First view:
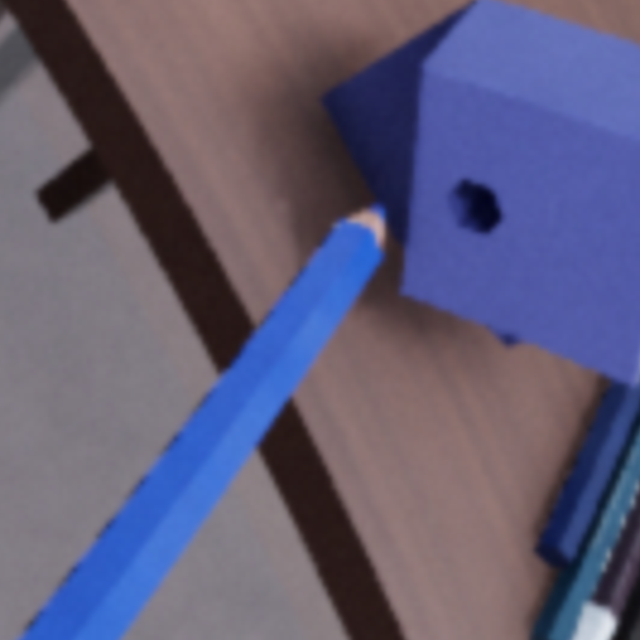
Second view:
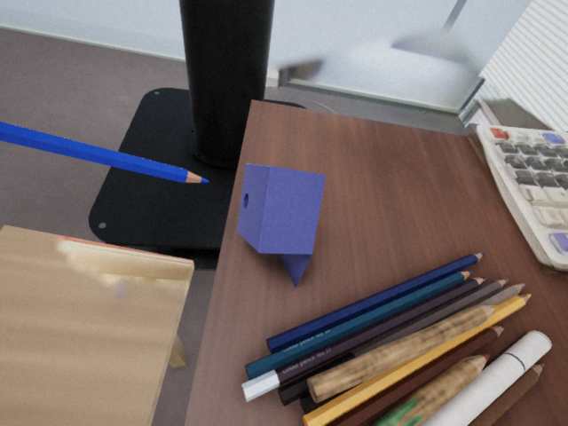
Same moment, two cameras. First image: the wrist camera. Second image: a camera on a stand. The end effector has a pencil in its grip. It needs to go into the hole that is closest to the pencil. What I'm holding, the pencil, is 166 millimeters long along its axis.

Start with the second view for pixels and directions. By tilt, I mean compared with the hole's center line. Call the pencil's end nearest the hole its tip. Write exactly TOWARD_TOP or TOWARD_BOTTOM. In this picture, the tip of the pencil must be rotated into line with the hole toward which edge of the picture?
TOWARD_TOP
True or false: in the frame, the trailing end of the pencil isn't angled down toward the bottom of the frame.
True
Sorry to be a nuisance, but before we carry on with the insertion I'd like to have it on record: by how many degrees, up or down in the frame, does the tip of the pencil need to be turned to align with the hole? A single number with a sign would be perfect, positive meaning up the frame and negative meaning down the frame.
+6°
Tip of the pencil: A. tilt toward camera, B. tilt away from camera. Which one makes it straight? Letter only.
A
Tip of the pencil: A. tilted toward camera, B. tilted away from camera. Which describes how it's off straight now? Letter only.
B
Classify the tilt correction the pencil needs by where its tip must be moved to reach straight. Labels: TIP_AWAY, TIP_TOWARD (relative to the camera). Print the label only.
TIP_TOWARD
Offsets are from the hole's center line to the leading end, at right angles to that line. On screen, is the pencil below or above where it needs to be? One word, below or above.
above
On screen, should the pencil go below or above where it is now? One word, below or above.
below
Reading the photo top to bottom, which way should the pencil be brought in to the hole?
Toward the bottom
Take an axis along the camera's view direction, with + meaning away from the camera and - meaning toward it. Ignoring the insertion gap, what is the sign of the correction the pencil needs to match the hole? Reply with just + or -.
-
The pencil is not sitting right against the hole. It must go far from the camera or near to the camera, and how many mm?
Near to the camera, by 6.7 mm.
